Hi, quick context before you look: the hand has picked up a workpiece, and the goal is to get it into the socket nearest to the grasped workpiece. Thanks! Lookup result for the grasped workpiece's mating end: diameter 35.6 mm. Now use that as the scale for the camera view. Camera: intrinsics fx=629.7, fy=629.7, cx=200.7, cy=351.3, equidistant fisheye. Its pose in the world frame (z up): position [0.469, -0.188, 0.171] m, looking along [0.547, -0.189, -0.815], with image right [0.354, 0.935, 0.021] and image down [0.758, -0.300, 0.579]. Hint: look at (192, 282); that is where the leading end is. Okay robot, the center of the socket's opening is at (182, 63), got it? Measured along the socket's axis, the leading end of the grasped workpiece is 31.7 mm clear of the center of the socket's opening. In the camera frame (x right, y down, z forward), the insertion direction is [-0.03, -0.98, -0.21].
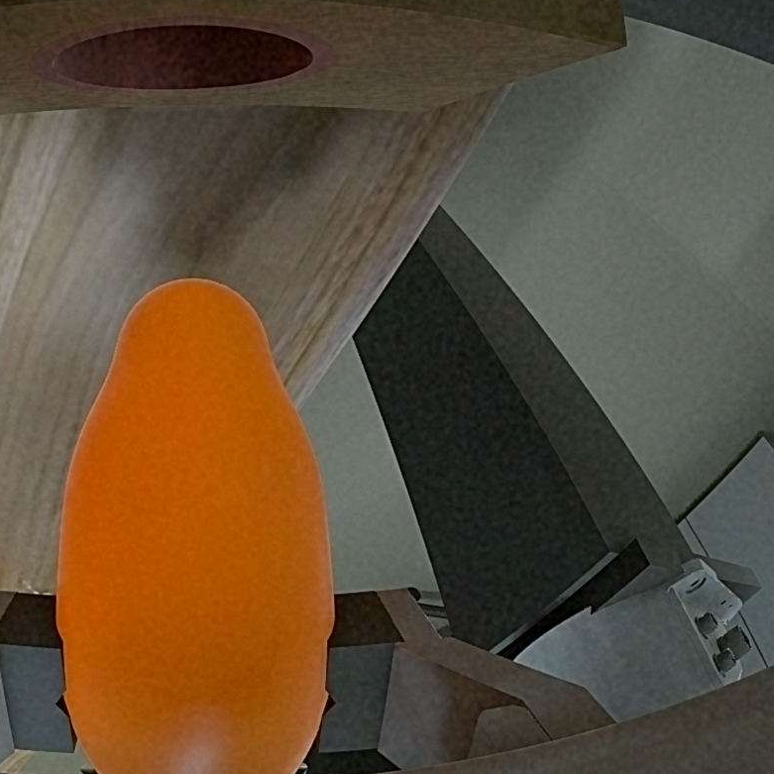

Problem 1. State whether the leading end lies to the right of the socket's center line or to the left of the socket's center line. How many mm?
right, 0.5 mm

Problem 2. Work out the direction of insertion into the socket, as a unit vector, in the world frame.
[-0.86, 0.31, -0.40]

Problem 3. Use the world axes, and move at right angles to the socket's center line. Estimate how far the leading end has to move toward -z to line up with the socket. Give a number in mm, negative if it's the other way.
0.4

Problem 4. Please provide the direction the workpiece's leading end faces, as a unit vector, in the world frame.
[-0.64, 0.25, -0.72]

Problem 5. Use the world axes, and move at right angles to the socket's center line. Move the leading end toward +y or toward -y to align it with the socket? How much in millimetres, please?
-y, 0.5 mm

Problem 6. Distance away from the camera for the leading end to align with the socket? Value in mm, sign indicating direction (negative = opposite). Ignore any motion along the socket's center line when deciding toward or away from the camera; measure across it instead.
0.4

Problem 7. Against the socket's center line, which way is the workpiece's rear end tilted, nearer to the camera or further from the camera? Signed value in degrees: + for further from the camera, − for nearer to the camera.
-23
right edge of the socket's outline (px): (310, 63)
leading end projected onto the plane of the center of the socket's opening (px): (186, 62)
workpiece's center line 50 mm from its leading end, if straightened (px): (201, 586)
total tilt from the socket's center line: 23 degrees
